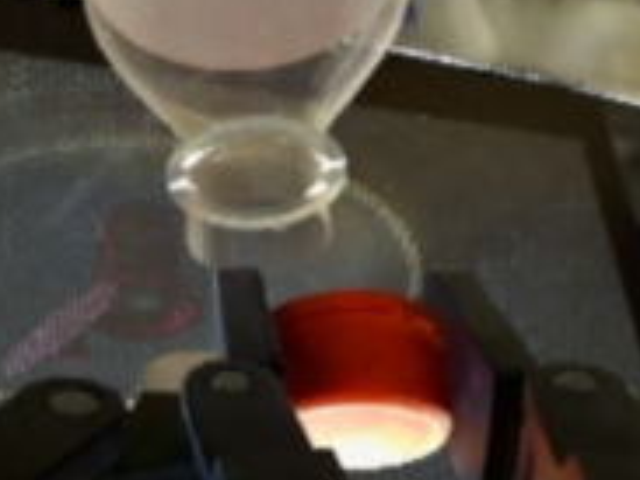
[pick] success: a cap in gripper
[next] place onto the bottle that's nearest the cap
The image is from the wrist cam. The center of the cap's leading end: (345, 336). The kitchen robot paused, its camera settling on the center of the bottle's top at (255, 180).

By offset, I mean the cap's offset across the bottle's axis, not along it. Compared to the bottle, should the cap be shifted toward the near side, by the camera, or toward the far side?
Toward the far side, 5.8 mm.
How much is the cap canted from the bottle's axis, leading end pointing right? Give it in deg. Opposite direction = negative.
1
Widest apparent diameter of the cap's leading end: 190 px
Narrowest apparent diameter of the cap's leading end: 85 px
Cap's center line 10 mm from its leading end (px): (350, 395)
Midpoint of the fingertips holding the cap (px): (335, 319)
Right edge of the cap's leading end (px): (441, 332)
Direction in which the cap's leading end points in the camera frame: [0.03, -0.84, 0.54]
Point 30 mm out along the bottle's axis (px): (263, 325)
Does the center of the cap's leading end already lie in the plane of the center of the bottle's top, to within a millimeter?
No
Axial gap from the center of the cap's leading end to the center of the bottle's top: 35.9 mm
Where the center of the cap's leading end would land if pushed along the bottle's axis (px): (326, 155)
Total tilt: 1 degree
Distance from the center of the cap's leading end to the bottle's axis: 14.2 mm
